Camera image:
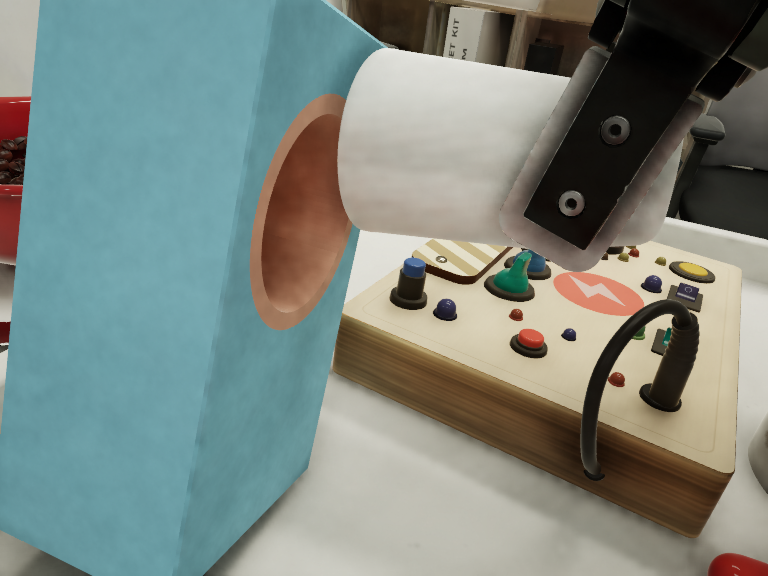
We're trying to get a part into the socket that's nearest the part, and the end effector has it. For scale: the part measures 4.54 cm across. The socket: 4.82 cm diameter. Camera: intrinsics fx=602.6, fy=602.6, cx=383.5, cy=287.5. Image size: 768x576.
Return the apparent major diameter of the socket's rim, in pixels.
204

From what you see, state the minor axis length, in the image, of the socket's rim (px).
81

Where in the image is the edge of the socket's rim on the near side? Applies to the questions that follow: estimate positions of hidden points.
(266, 213)

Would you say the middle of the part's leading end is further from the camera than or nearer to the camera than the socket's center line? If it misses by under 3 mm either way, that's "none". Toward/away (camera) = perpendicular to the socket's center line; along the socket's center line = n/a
further

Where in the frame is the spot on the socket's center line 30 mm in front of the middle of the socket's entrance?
(432, 248)

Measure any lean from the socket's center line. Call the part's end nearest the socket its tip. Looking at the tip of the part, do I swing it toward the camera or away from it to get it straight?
Toward

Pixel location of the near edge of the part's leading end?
(339, 127)

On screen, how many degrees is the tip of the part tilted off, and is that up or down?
4°, down

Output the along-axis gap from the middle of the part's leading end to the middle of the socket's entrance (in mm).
6

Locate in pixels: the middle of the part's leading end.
(378, 143)

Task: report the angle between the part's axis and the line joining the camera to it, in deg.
66

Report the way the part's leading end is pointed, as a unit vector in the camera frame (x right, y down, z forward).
[-0.91, -0.21, 0.35]

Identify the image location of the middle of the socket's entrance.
(314, 216)

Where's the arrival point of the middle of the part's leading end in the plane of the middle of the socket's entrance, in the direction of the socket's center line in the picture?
(356, 137)
